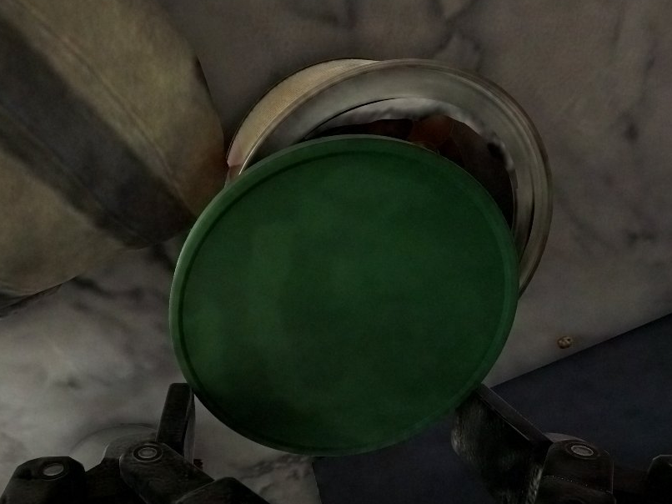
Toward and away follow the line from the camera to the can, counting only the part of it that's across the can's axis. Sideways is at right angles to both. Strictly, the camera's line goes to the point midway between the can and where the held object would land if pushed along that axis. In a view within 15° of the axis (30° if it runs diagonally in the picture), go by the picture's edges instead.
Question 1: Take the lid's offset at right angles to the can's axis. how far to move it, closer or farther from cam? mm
closer, 8.9 mm

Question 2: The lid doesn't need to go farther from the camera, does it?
No, it doesn't.

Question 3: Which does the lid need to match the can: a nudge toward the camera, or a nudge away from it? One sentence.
It needs a nudge toward the camera.

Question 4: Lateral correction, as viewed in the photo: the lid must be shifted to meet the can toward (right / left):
Right

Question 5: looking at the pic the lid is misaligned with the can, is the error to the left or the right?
to the left
